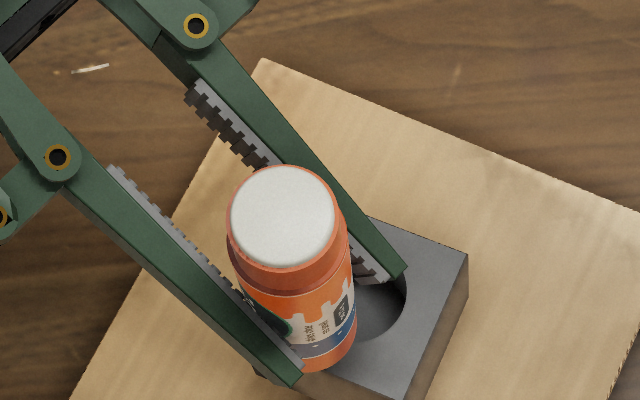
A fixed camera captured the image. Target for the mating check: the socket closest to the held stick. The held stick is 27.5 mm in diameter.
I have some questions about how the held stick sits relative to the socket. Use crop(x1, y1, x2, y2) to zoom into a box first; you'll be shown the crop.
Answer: crop(140, 100, 440, 400)
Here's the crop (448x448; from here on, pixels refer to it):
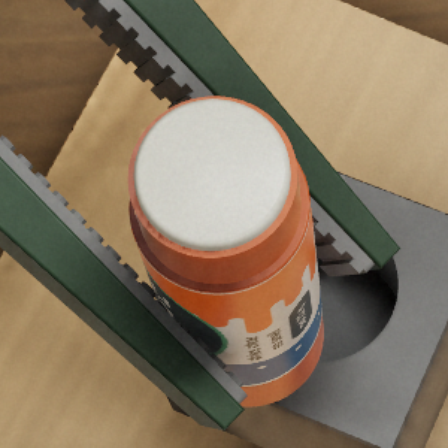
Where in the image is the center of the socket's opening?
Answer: (317, 285)
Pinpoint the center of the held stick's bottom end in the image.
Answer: (249, 334)
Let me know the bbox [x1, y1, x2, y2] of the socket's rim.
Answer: [237, 210, 397, 362]
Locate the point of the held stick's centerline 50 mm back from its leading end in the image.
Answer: (231, 257)
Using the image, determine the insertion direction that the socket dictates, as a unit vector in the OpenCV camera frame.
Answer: [0.09, 0.38, 0.92]
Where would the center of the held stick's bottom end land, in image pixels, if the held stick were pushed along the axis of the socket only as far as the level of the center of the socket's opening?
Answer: (256, 357)
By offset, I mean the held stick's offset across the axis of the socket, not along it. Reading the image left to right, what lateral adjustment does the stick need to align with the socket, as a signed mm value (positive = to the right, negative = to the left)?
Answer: +14.6 mm
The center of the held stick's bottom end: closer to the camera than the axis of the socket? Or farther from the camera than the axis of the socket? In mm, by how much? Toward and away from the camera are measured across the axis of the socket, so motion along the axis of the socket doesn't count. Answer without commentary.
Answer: closer, 10.7 mm
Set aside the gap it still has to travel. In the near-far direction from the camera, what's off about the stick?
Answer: It's too near the camera.
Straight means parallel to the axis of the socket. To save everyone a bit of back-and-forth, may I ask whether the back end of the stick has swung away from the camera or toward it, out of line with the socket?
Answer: Toward
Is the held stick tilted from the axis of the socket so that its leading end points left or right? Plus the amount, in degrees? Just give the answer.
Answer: left, 1°
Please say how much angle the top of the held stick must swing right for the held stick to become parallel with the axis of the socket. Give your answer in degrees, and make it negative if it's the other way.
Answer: -1
